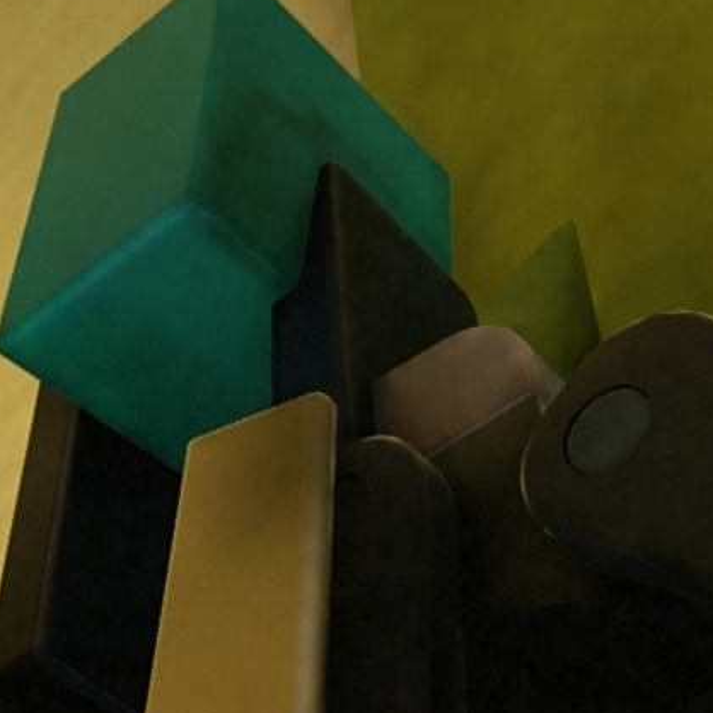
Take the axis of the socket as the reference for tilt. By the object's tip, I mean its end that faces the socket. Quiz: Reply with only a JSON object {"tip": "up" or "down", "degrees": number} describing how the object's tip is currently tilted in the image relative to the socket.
{"tip": "down", "degrees": 14.1}
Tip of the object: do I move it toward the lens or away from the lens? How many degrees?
Toward the lens, 1.8°
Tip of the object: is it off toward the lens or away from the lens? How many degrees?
Away from the lens, 1.8°
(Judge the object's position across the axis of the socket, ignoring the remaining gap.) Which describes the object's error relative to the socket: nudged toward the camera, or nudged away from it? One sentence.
It's nudged toward the camera.
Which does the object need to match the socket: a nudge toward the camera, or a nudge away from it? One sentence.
It needs a nudge away from the camera.
